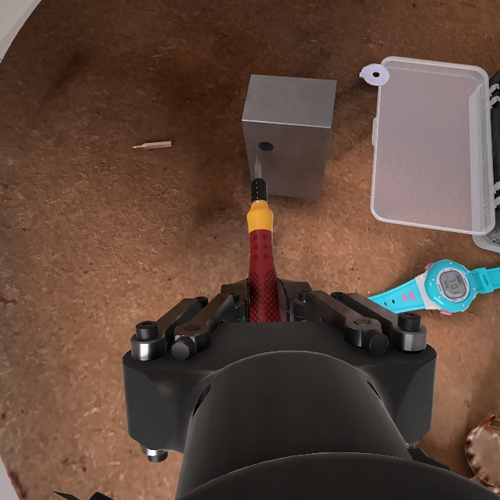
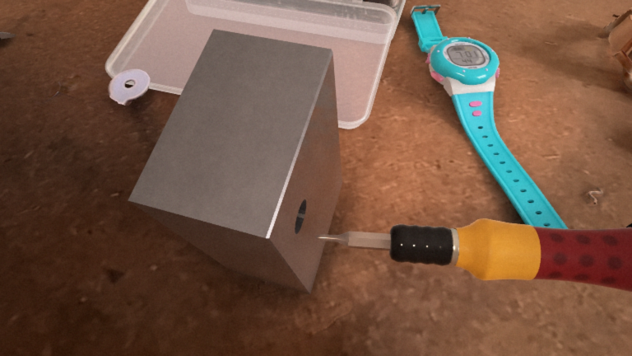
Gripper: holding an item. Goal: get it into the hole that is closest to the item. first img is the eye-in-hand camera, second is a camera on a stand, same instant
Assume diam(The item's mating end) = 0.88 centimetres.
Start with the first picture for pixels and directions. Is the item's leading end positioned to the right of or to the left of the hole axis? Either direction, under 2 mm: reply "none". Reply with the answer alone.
Left

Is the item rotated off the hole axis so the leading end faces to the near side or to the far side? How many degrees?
Far side, 1°

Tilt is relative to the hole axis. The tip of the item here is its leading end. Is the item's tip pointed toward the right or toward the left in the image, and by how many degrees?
Toward the left, 11°

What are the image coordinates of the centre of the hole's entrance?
(265, 146)

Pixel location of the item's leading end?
(257, 153)

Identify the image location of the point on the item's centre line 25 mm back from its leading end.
(258, 188)

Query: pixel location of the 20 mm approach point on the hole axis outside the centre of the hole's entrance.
(260, 173)

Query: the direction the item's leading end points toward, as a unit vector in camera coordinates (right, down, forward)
[-0.03, -0.94, 0.35]

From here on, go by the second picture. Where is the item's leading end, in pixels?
(315, 237)

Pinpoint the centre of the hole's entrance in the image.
(300, 216)

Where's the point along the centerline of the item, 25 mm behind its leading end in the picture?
(409, 243)

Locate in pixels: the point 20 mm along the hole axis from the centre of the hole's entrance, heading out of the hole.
(371, 234)

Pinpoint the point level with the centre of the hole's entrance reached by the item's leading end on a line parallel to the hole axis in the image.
(295, 231)

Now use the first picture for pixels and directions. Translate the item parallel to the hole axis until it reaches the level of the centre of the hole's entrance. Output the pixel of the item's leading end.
(258, 145)

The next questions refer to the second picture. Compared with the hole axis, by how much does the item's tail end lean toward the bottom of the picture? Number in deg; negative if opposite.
-11

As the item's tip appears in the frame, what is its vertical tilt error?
Tip tilted down
